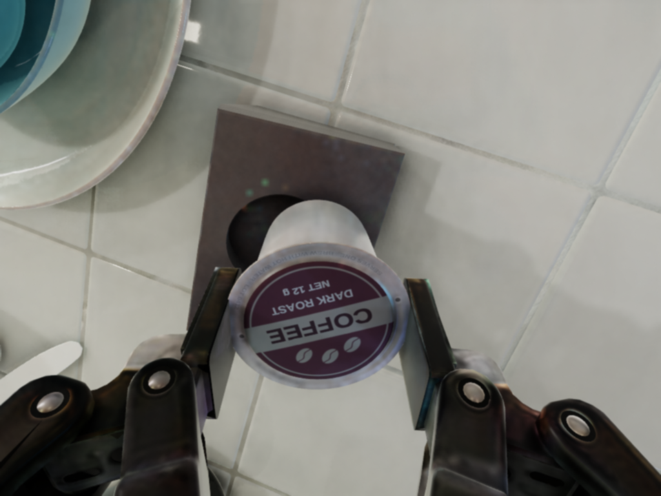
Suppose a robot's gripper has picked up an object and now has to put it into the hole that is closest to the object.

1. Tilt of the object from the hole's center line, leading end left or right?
right
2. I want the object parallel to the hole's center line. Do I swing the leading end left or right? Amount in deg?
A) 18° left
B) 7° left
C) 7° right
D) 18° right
B
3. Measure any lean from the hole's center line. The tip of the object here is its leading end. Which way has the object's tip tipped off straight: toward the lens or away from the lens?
Toward the lens, by 3°.
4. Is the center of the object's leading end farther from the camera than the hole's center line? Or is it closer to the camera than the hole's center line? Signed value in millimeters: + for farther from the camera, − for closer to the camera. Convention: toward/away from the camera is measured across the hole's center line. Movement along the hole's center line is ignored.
-0.6
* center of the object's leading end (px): (317, 245)
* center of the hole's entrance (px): (279, 243)
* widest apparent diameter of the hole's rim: 104 px
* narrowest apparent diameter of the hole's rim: 93 px
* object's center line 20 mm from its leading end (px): (317, 274)
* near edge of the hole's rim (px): (269, 195)
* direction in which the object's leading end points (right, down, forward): [-0.04, -0.48, 0.87]
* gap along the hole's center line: 8.6 mm
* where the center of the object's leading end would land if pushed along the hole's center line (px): (314, 235)
